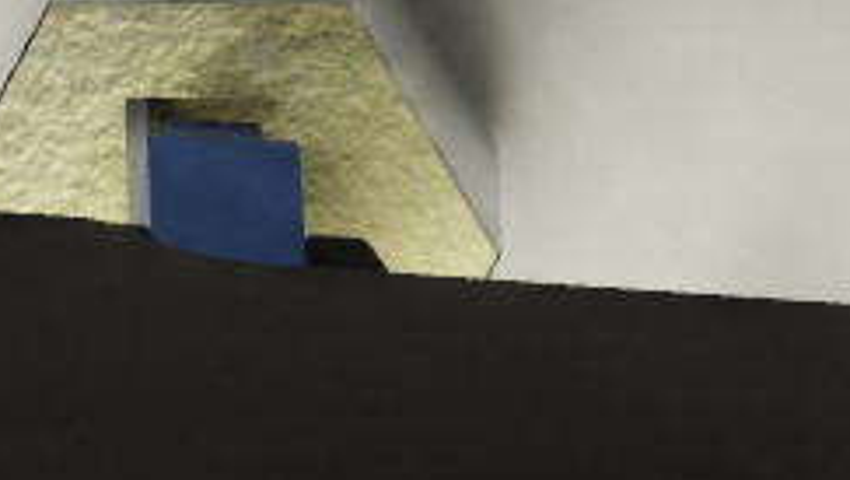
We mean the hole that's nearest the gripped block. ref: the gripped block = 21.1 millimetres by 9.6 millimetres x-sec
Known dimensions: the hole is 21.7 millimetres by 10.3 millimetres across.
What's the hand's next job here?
Swing the gripped block's rear end 8.9° left, pivoting on its leading end. Roll it 5.2° counterclockwise, as seen from its rear end. Shift the gripped block 0.6 mm away from the camera. Then push it straight in.

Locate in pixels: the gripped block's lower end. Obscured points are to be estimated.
(201, 250)

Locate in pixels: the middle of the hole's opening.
(202, 252)

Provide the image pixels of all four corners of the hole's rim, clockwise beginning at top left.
(124, 98), (275, 98), (279, 405), (132, 402)

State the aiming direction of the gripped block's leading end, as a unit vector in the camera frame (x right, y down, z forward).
[0.02, -0.25, 0.97]

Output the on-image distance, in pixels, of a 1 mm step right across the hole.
14.6

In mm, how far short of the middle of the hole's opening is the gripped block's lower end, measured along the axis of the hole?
1.7 mm

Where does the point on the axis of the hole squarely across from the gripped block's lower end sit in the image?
(200, 259)

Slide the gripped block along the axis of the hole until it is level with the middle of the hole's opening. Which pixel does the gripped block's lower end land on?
(204, 244)
